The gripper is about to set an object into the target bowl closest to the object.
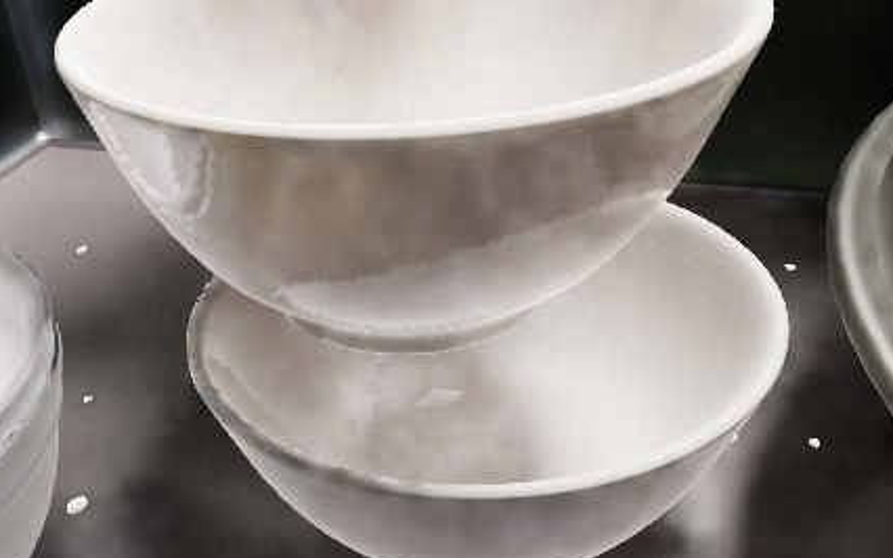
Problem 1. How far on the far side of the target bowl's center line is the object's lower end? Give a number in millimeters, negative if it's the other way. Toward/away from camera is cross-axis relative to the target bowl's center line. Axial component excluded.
2
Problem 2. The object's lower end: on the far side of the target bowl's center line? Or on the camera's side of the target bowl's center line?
far side
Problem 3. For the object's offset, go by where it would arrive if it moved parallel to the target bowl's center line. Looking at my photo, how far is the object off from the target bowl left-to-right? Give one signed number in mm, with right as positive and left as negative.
-12 mm
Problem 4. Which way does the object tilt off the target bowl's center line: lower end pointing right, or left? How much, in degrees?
left, 2°
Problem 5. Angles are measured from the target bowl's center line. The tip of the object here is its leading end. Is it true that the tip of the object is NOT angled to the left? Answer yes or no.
no
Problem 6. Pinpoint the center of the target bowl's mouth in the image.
(473, 297)
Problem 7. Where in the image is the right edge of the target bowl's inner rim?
(764, 282)
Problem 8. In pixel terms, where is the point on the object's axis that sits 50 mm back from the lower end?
(402, 20)
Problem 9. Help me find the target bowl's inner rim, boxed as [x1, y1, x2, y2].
[198, 178, 774, 482]
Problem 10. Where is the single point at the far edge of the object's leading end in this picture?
(410, 220)
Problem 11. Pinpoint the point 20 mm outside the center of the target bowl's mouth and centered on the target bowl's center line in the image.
(472, 203)
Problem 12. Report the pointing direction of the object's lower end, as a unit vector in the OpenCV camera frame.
[0.07, 0.79, 0.61]
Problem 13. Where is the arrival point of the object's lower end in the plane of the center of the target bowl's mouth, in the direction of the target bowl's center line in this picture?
(410, 294)
